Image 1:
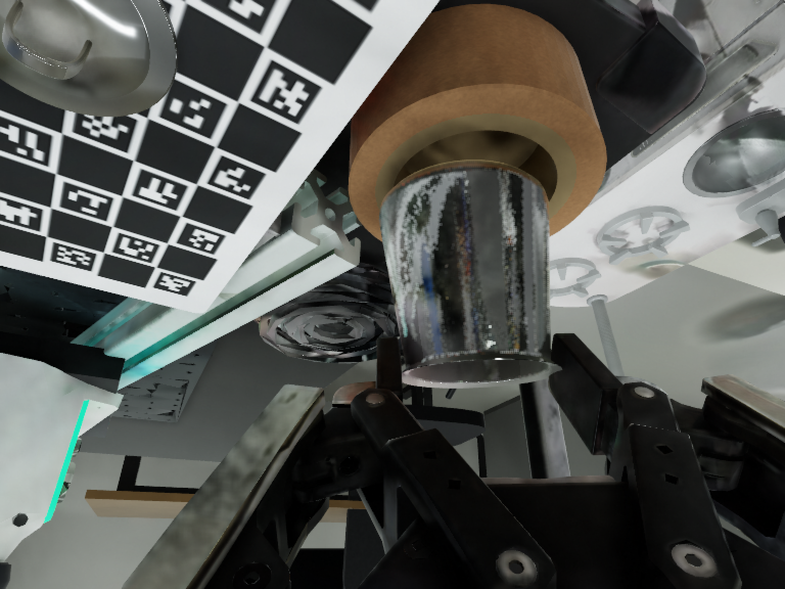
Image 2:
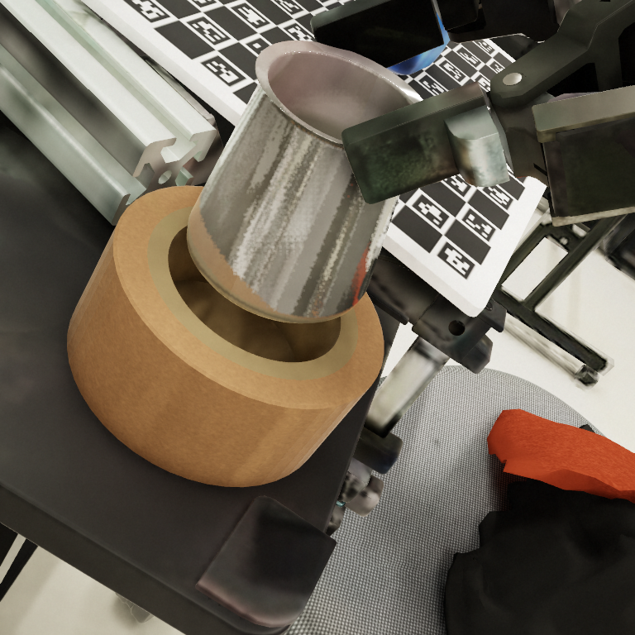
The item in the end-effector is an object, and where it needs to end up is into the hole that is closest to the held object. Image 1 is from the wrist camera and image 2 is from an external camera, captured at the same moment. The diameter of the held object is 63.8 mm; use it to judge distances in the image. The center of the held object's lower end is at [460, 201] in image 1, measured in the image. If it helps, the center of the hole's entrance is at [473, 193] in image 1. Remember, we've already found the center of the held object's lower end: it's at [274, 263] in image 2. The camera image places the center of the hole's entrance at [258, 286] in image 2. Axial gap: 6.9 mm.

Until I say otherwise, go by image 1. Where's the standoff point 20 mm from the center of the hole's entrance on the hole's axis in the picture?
[478, 233]

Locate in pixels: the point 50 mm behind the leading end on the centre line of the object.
[469, 325]

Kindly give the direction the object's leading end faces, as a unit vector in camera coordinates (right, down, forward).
[-0.02, -0.94, 0.34]

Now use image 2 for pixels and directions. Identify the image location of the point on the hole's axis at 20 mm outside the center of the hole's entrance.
[285, 244]

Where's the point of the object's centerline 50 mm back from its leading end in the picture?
[325, 142]

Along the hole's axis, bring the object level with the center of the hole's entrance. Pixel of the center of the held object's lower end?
[265, 277]

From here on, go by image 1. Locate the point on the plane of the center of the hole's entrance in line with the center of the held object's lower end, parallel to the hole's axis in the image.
[459, 187]

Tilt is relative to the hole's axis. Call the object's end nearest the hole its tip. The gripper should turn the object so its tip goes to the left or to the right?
So the tip goes to the left.

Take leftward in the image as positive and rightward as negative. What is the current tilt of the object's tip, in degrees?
-1.6°

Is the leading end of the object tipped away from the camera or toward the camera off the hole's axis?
toward

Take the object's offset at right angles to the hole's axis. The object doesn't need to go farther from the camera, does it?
Yes, it does.

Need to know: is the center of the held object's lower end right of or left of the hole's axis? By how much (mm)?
left, 5.3 mm

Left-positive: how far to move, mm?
-5.3 mm

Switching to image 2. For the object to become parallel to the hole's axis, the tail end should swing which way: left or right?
right

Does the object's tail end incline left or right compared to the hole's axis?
left
